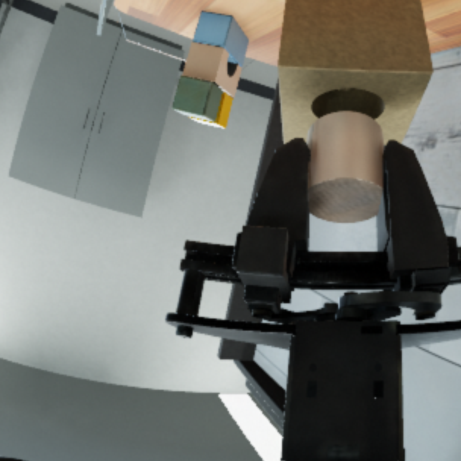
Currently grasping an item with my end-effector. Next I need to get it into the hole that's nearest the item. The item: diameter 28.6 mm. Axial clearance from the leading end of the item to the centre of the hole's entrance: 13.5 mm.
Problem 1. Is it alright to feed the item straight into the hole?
No. Tilt the item's back end 15 deg away from the camera, pivoting on its leading end. Move the item 1 mm right and 1 mm away from the camera. Then guide it straight in.

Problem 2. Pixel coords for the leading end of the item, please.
(345, 136)

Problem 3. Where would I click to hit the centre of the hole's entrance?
(348, 108)

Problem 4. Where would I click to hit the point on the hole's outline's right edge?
(384, 107)

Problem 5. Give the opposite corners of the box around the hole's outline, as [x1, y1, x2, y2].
[311, 88, 384, 125]

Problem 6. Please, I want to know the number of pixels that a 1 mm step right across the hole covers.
2.5

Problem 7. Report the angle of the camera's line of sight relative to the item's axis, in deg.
48 deg

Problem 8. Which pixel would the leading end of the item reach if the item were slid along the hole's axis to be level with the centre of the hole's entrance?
(345, 106)

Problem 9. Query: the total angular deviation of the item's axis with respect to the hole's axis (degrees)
15 deg
